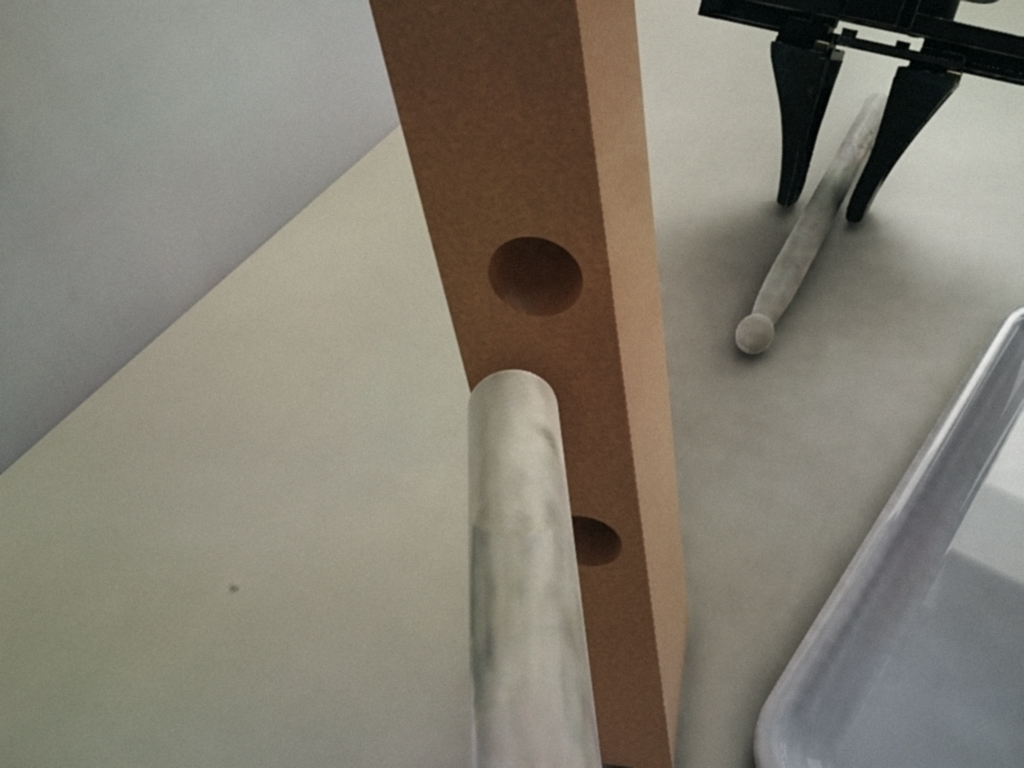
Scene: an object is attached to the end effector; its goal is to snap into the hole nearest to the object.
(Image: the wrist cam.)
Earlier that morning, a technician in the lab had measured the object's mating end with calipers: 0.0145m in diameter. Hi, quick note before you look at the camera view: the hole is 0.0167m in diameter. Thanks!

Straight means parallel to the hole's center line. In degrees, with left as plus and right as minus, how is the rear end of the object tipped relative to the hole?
-13°
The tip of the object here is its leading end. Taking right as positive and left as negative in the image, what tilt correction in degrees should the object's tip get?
13°
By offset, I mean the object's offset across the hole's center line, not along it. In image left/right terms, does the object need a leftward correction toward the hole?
Yes
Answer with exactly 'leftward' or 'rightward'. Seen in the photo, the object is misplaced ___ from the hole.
rightward
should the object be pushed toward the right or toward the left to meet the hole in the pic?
toward the left
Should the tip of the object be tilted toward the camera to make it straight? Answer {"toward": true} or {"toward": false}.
{"toward": true}
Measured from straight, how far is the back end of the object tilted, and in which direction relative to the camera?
9°, toward the camera
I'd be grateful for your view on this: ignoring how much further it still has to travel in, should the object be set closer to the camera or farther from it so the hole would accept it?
closer
